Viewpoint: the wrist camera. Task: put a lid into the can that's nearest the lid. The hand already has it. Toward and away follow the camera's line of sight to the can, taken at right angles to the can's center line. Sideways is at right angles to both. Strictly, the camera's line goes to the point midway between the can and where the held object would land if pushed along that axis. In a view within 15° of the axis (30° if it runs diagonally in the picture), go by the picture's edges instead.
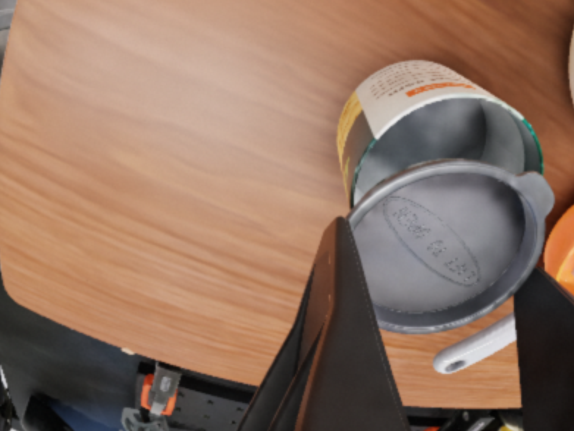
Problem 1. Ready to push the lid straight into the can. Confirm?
No. Swing the lid's tail end 4° right and 2° to the near side, pivoting on its leading end. Shift the lid 12.3 mm right and 8.7 mm to the near side. Then guide it straight in.
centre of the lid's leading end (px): (437,245)
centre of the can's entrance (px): (454,196)
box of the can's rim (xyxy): [353, 97, 540, 275]
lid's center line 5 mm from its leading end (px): (441,255)
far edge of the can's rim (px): (489,259)
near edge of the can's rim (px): (407,112)
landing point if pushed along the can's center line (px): (432,235)
